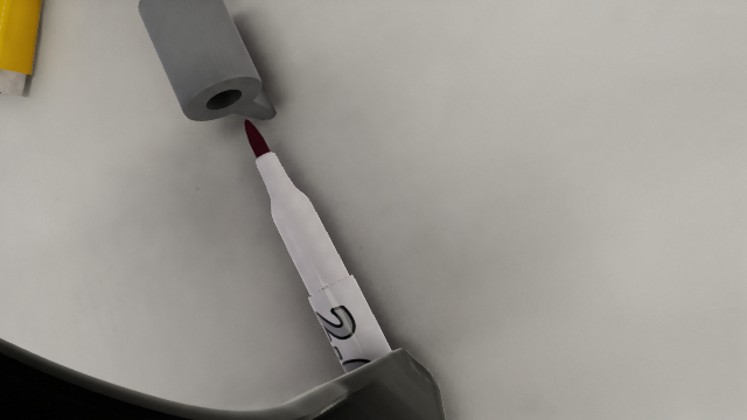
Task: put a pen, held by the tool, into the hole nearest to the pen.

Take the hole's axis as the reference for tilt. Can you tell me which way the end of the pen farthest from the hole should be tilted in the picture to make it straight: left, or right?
Left
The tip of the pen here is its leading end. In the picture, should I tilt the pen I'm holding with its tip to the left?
No
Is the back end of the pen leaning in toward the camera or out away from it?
away
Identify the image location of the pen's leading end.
(245, 119)
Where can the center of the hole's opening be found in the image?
(224, 99)
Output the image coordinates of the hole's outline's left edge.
(206, 107)
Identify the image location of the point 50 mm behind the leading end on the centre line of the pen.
(351, 328)
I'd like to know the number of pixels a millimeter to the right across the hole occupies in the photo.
4.7
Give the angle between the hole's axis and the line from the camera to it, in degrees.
66°
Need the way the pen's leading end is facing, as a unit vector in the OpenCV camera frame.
[-0.46, -0.88, 0.11]
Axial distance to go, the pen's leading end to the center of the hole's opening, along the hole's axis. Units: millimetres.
5.9 mm
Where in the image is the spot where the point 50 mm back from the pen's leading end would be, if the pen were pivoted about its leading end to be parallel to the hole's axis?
(343, 332)
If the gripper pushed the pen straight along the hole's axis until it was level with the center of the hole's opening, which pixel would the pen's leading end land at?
(234, 96)
